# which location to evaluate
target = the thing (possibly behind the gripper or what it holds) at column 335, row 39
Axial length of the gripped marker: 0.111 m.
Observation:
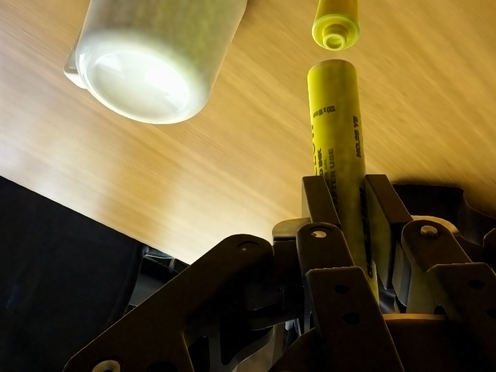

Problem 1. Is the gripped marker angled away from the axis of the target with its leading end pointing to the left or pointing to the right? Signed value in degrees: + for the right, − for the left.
-9
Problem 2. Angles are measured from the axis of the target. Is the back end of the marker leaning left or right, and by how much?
Right, 9°
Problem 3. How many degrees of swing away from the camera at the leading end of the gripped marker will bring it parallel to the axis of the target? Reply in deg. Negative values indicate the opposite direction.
+11
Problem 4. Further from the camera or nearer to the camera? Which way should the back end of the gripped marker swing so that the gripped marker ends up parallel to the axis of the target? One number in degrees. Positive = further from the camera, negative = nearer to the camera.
-11
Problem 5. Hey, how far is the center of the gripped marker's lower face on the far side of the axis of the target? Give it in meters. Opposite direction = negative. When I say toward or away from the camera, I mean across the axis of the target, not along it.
+0.0019
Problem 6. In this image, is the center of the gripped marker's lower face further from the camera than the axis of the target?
yes
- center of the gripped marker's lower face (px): [331, 71]
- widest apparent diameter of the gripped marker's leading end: 49 px
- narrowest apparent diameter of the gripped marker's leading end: 26 px
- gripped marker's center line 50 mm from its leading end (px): [342, 197]
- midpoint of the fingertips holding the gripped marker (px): [341, 201]
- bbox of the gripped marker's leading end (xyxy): [307, 58, 356, 84]
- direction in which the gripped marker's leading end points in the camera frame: [-0.02, -0.94, 0.35]
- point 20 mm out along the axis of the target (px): [331, 77]
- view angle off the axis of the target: 43°
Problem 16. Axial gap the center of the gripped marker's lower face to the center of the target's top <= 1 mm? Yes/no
no
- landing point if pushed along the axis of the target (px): [334, 42]
